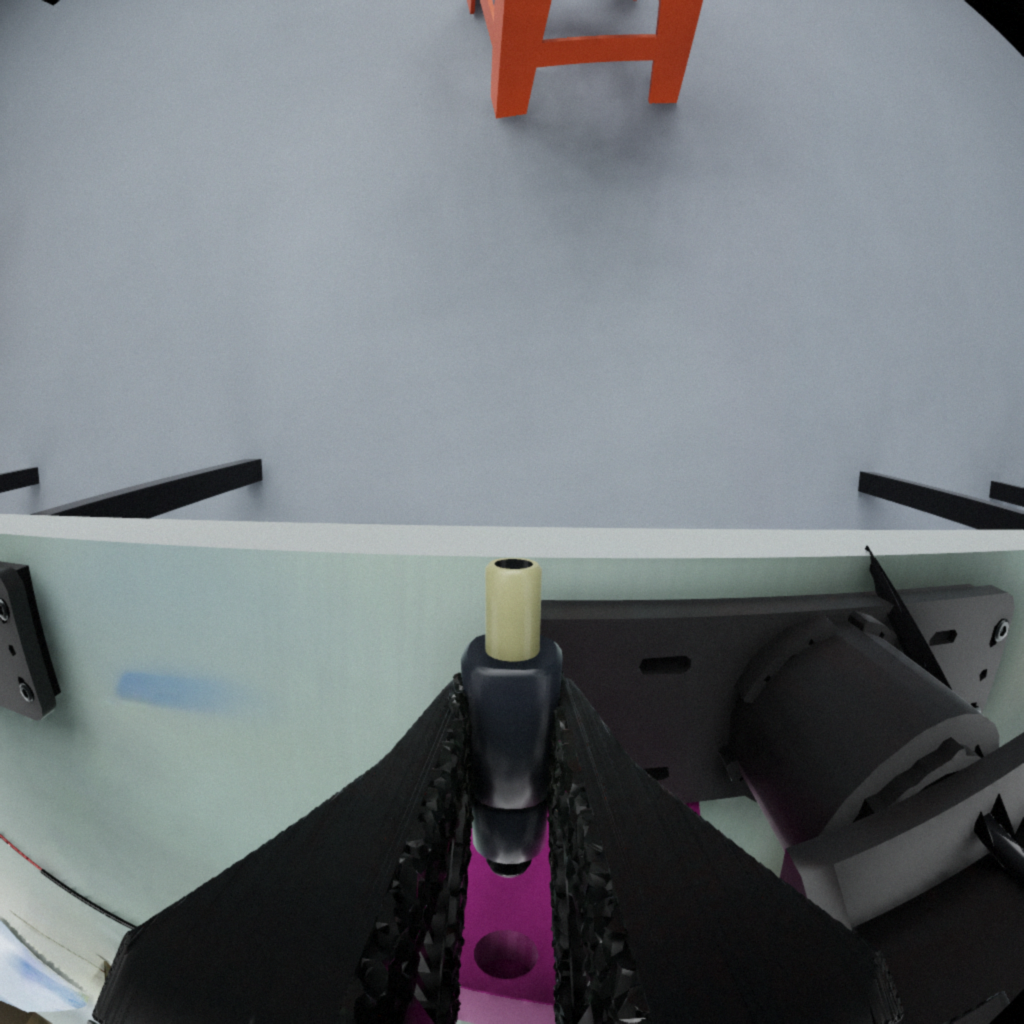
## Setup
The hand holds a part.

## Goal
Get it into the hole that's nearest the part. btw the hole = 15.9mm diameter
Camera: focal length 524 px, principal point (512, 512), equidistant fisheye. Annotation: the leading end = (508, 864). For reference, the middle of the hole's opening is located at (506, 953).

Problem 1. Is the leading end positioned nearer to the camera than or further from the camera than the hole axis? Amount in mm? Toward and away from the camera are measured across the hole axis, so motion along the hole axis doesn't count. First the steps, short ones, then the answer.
Leading end at (508, 864), hole at (506, 953)
Gap along the axis ≈ 35.0 mm
Pushed straight in, it lands at (505, 944)
Its miss has a component of 9.2 px further from the camera
Scale that way ≈ 3.05 px/mm
Offset = 9.2 / 3.05 = 3.0 mm
Answer: further, 3.0 mm
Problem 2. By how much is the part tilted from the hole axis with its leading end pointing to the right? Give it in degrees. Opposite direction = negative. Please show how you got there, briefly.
Leading end at (508, 864)
50 mm back along its center line: (512, 664)
If it were straight, that would be at (515, 668)
The difference has a component of 4.0 px to the left
At about 6.03 px/mm, that's 4.0 / 6.03 = 0.7 mm
Its tail end leans asin(0.7 / 50) = 1° that way, so its leading end points to the right
Answer: 1
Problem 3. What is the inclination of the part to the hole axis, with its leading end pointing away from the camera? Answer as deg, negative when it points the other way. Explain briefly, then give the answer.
If it were straight, the part would be seen about 40° from end-on
It's seen about 42° from end-on
Its tail end leans 42 - 40 = 2° further from the camera, so its leading end points nearer to the camera
Answer: -2
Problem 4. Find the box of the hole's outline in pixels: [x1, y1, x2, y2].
[473, 929, 538, 979]
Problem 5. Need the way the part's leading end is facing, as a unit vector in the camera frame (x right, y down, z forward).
[-0.01, 0.99, 0.17]
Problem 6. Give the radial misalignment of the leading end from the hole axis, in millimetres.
3.0 mm
